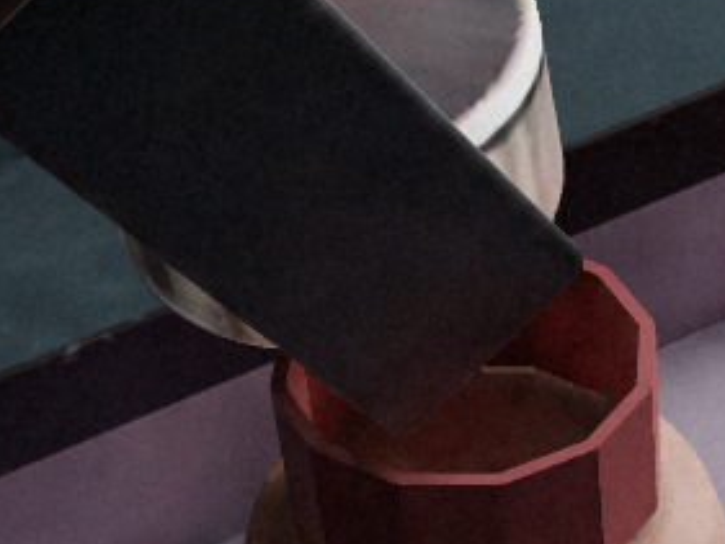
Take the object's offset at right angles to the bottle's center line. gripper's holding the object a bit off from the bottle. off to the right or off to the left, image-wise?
to the left
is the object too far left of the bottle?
yes
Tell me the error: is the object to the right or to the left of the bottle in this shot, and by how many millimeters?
To the left, 8.9 millimeters
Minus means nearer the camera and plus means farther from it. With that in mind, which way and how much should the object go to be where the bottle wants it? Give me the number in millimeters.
-16.5 mm
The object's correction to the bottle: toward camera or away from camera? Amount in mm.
Toward camera, 16.5 mm.
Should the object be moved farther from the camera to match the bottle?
No
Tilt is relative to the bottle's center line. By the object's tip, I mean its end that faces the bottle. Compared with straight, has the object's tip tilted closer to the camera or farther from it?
Farther from the camera.
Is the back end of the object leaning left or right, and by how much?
Left, 5°
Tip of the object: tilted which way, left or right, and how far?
5° to the right
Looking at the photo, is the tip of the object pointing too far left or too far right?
It's pointing too far right.
